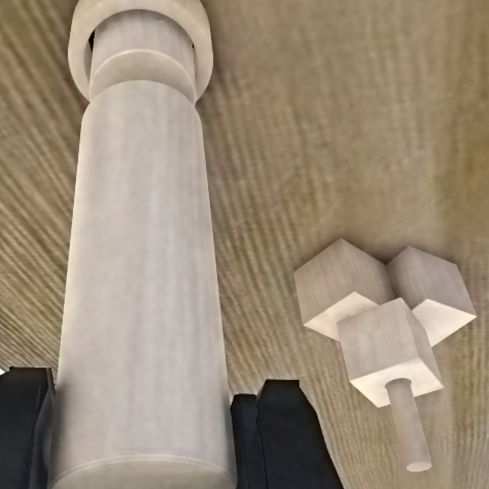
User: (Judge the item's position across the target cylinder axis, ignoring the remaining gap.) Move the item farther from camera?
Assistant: Yes
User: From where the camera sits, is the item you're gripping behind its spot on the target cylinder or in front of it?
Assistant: In front
